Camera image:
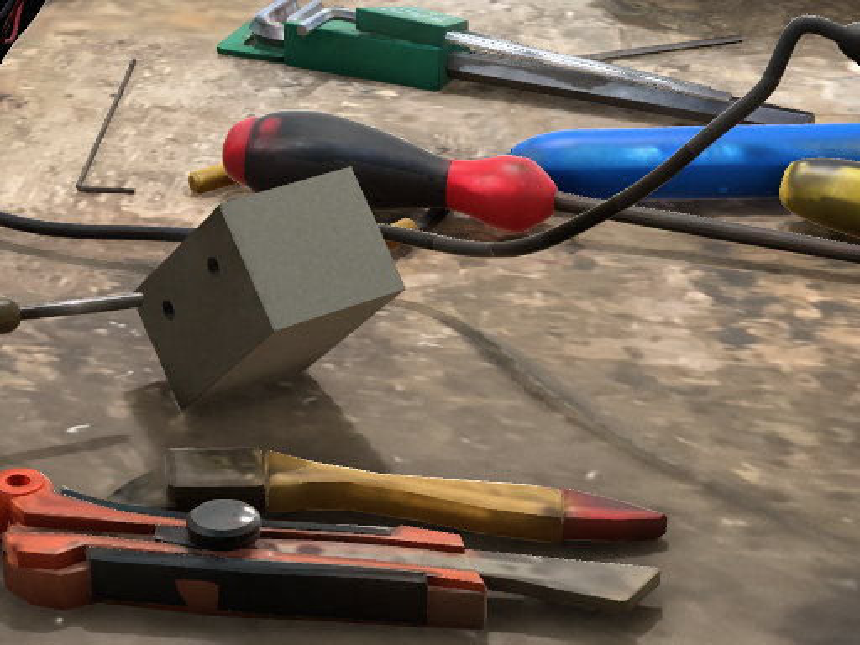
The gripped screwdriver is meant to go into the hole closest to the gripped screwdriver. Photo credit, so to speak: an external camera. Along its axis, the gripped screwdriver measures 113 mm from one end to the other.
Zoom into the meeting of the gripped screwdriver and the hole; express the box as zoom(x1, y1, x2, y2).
zoom(10, 200, 180, 370)
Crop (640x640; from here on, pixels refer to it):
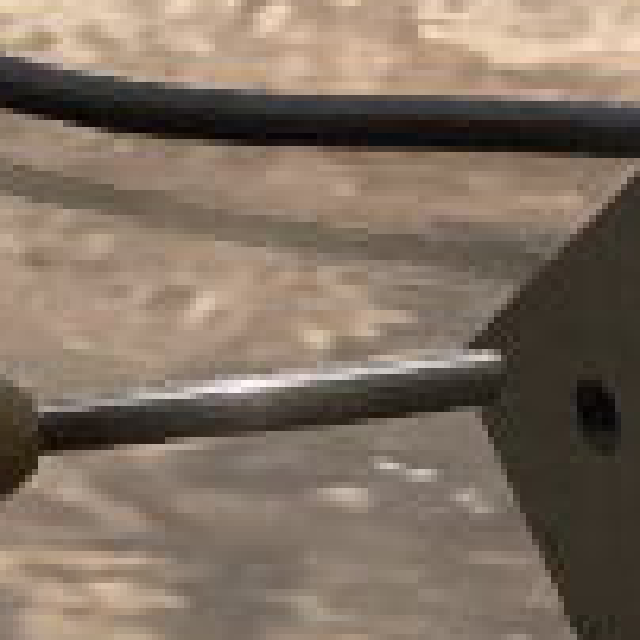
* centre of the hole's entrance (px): (597, 415)
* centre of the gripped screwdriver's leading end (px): (502, 375)
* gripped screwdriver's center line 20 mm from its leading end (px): (254, 405)
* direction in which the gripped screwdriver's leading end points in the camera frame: [0.91, -0.12, 0.39]
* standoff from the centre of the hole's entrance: 7.7 mm
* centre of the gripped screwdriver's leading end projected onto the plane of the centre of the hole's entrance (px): (586, 349)
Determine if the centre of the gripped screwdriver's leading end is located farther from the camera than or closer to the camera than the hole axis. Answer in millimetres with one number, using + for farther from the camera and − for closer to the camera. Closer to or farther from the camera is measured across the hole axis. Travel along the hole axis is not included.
-1.6
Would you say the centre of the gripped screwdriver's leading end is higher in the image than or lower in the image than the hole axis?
higher
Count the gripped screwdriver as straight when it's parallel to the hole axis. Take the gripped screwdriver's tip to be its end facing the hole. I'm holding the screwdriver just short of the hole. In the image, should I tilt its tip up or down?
Up
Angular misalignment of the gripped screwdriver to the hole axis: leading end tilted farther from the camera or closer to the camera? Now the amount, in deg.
10.2° closer
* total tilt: 14.0°
